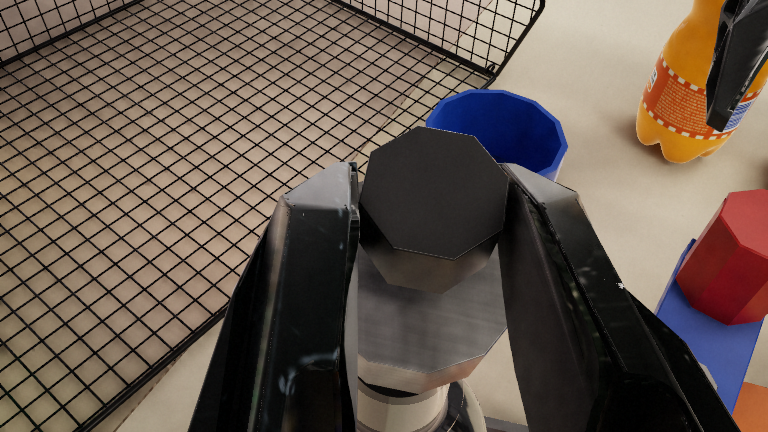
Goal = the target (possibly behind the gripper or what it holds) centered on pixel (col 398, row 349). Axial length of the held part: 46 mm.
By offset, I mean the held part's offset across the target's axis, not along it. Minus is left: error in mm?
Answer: 0.8 mm

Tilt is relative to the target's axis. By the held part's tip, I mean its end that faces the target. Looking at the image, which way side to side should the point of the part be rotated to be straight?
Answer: Right

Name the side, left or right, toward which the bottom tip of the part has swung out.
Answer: left

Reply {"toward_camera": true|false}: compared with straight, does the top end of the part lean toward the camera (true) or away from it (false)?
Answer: {"toward_camera": true}

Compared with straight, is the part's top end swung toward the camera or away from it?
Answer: The top end is swung toward the camera.

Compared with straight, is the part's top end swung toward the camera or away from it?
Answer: The top end is swung toward the camera.

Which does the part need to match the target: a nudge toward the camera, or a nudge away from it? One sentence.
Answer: It needs a nudge toward the camera.
